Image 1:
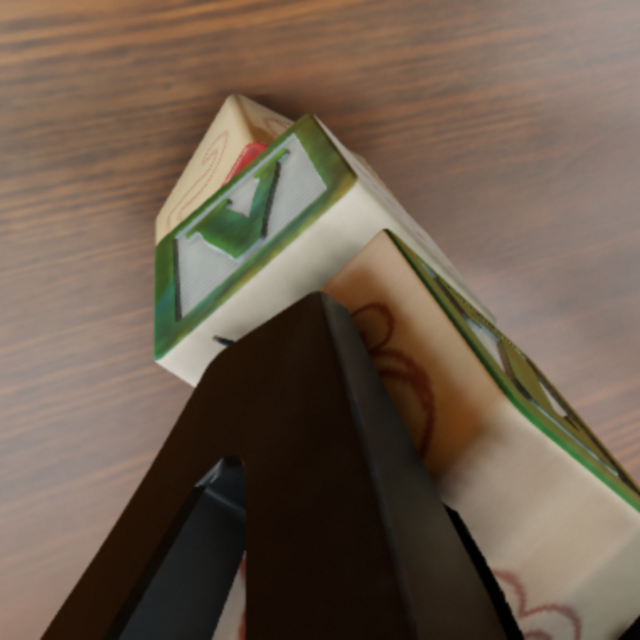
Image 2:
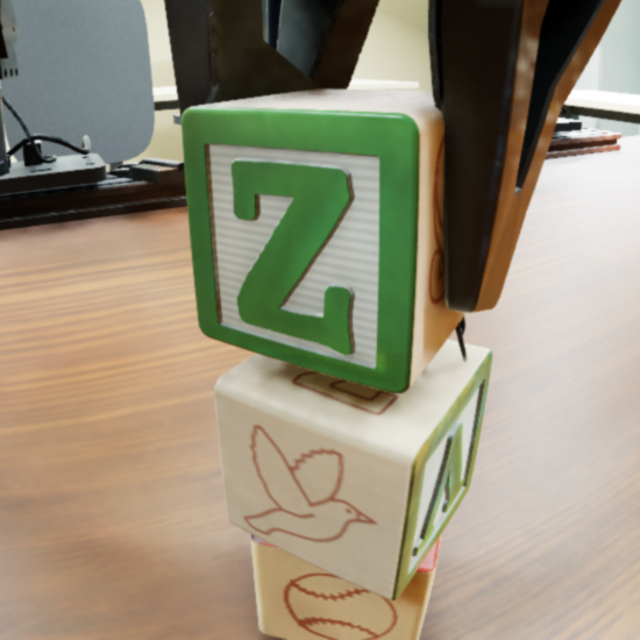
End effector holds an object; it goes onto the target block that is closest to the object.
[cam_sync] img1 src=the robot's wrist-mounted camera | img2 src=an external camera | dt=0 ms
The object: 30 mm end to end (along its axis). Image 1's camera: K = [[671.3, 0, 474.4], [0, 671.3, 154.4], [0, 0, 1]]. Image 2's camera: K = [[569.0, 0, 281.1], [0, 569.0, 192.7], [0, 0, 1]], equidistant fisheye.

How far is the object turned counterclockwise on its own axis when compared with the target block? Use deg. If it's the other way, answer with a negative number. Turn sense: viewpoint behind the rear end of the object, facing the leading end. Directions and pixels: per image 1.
+2
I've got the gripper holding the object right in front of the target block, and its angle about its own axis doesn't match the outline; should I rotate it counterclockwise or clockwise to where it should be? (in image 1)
Rotate it 2° clockwise.
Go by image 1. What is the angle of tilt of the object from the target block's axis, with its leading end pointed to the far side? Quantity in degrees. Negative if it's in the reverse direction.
0
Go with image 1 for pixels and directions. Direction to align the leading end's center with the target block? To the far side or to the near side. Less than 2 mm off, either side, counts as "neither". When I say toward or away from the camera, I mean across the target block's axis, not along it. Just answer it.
Near side
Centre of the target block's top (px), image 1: [346, 344]
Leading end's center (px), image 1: [370, 392]
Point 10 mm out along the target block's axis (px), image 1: [369, 397]
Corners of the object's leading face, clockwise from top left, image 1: [163, 433], [381, 220], [533, 360], [361, 538]
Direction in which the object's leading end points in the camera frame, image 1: [-0.42, -0.32, 0.85]
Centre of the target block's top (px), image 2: [361, 365]
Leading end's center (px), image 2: [350, 318]
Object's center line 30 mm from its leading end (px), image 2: [348, 101]
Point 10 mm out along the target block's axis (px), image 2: [364, 301]
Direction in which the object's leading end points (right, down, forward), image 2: [0.04, 0.97, 0.24]
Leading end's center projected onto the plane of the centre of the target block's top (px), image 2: [349, 358]
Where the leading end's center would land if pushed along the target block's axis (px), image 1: [355, 358]
